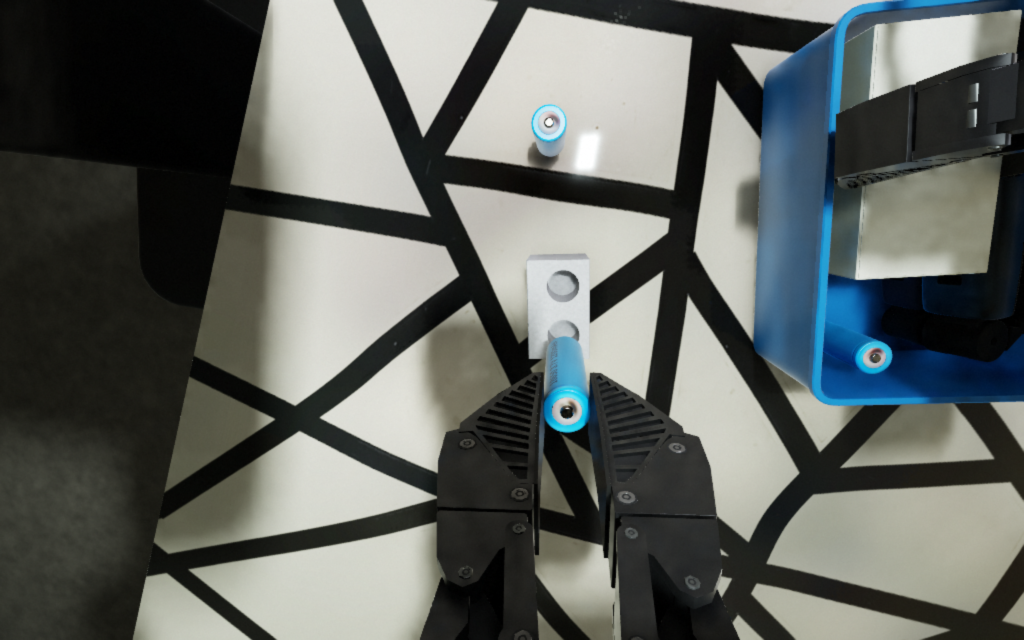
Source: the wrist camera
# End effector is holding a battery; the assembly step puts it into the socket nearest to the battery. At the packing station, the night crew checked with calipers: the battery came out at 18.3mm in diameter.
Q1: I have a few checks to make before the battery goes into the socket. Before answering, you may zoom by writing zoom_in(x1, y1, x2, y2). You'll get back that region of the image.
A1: zoom_in(470, 280, 620, 430)
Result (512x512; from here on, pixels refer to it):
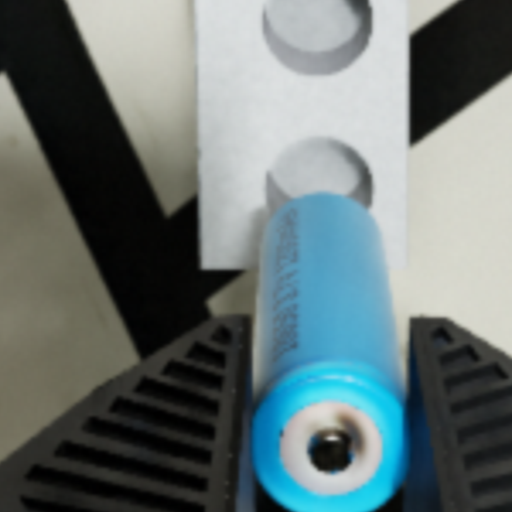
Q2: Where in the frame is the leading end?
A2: (322, 249)
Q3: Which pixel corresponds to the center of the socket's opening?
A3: (318, 189)
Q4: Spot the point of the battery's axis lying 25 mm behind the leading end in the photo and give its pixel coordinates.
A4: (325, 310)
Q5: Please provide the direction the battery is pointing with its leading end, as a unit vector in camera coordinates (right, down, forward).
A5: [0.09, -0.27, 0.96]
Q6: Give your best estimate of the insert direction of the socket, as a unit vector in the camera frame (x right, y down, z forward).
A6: [0.09, -0.21, 0.97]
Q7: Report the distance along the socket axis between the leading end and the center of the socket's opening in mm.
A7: Unclear from nearly end-on: roughly 44 to 75 mm. A side view would help.
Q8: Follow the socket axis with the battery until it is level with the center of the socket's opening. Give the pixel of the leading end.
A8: (318, 174)
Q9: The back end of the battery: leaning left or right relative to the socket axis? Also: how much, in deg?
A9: 0.0°
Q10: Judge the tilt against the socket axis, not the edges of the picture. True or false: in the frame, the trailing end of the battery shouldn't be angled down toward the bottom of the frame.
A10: True
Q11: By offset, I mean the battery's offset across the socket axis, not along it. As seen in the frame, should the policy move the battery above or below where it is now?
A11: Below
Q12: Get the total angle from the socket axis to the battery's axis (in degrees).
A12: 3.5
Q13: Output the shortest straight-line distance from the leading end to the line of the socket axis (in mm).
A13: 2.8
